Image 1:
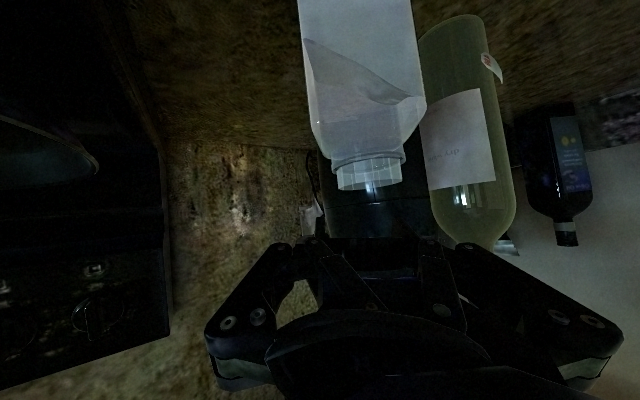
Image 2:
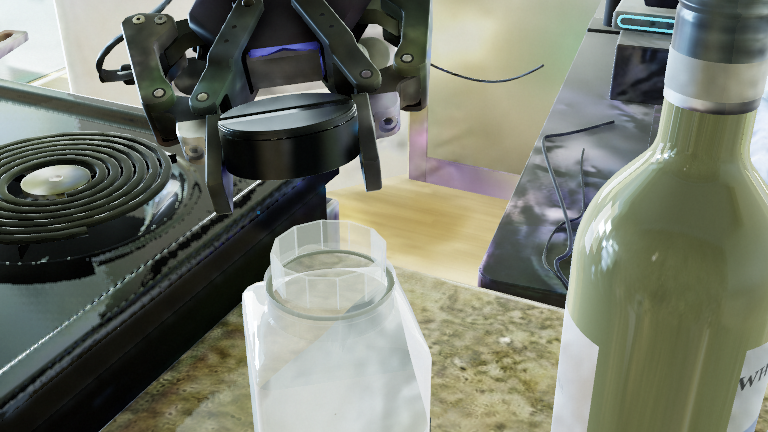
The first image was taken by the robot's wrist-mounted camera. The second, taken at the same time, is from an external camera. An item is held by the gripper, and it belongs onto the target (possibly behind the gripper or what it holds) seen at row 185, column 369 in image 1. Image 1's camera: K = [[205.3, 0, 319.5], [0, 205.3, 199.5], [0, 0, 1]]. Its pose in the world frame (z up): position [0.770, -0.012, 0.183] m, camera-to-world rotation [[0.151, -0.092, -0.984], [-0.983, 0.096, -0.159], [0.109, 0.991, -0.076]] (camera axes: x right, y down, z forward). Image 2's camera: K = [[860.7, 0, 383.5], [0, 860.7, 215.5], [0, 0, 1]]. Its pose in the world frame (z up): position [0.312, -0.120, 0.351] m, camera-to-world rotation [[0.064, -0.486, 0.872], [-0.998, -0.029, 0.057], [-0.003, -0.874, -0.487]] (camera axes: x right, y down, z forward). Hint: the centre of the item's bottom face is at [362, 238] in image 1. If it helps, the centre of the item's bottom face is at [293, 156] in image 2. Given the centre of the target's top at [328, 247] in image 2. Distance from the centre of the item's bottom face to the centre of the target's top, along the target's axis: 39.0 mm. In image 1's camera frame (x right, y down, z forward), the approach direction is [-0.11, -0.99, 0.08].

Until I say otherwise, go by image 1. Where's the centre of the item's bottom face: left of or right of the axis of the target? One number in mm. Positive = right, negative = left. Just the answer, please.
-11
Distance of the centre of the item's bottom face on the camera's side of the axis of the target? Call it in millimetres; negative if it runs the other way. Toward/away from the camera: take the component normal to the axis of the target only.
10
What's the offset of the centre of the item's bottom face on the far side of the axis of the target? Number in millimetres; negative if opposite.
-10
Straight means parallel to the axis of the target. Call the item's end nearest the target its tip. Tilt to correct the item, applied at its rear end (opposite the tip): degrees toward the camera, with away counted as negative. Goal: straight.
-8°
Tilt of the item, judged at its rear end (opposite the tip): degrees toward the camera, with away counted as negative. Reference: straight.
8°
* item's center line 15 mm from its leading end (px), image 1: [363, 259]
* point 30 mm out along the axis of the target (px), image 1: [374, 223]
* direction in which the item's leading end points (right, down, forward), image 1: [-0.01, -0.98, 0.20]
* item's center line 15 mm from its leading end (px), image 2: [288, 121]
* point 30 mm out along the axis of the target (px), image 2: [326, 184]
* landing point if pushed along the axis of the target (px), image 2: [298, 239]
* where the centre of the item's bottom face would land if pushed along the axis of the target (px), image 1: [355, 185]
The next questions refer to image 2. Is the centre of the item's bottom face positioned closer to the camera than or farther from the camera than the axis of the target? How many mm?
farther, 8 mm
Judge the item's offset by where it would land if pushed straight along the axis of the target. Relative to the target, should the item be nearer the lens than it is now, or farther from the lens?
Nearer
